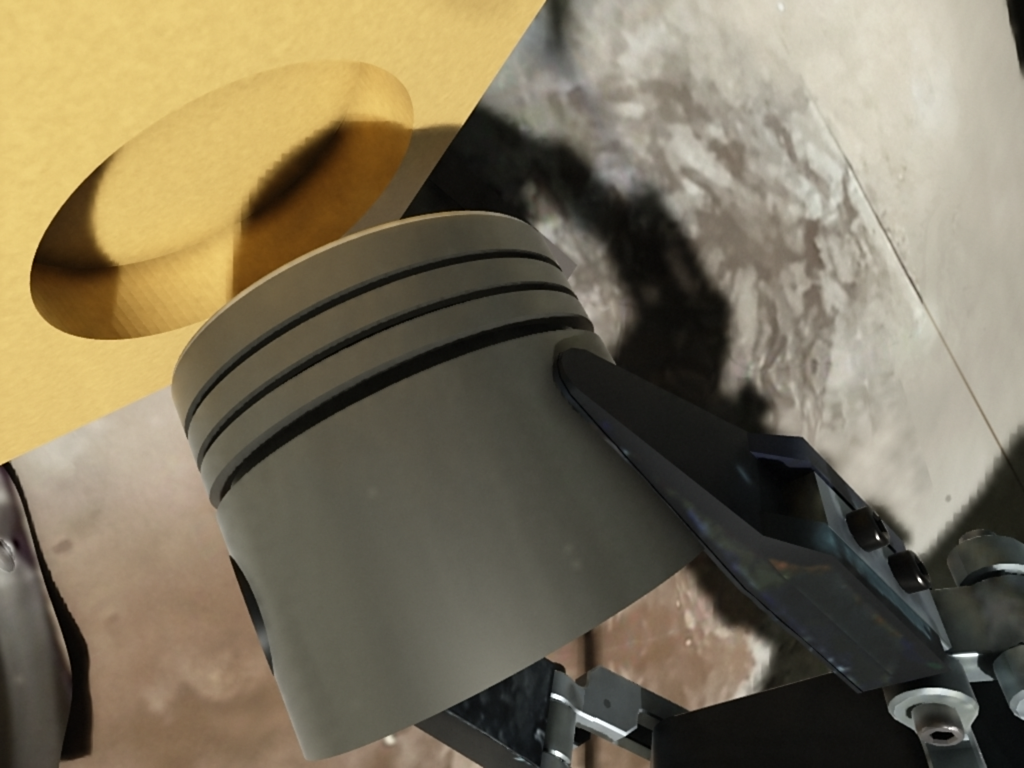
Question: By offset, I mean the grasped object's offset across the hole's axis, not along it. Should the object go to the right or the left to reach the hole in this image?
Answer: The left

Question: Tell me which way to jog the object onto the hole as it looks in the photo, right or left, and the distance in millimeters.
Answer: Left, 4.7 millimeters

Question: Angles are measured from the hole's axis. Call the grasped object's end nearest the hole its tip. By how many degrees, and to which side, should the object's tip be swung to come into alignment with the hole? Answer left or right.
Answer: 11 degrees, left

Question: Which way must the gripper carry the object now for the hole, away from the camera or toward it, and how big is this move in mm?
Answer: Toward the camera, 1.6 mm.

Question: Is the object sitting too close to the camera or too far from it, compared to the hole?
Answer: Too far

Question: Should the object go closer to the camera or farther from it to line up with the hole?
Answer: Closer

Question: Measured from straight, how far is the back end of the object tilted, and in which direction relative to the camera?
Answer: 13°, toward the camera

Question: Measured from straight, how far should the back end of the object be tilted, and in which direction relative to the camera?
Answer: 13°, away from the camera
